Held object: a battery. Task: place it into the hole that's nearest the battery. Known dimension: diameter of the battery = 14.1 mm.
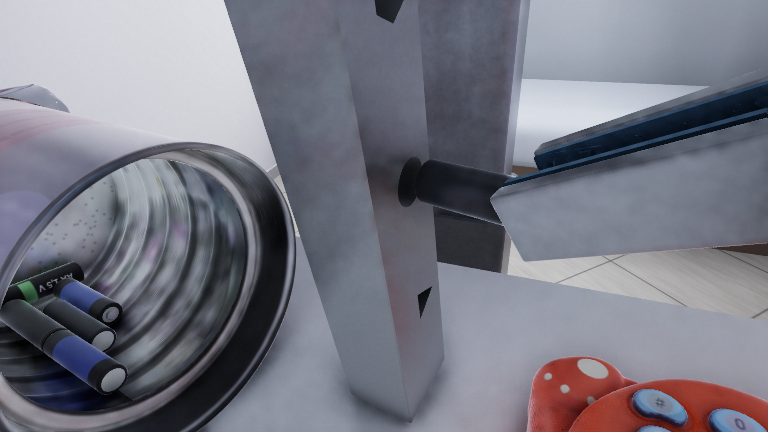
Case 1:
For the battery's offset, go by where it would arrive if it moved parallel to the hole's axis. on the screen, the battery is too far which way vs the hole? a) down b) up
b

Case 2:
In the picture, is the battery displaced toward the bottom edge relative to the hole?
No

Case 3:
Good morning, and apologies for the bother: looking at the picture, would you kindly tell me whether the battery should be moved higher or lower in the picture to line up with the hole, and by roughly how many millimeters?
Lower, by 1.5 mm

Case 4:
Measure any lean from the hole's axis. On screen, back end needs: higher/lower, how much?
Higher, 2°

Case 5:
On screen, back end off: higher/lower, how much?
Lower, 2°

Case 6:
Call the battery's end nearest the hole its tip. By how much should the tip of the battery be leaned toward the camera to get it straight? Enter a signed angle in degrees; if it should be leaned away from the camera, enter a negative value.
8°

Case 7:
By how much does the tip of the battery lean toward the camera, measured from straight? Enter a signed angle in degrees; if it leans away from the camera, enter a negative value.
-8°

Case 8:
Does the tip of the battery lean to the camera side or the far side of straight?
It leans to the far side, by 8°.

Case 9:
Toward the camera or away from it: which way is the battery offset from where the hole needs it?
Away

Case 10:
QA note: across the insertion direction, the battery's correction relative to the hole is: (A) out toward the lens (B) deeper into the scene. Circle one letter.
A

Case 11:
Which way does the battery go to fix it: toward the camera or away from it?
Toward the camera, 3.0 mm.
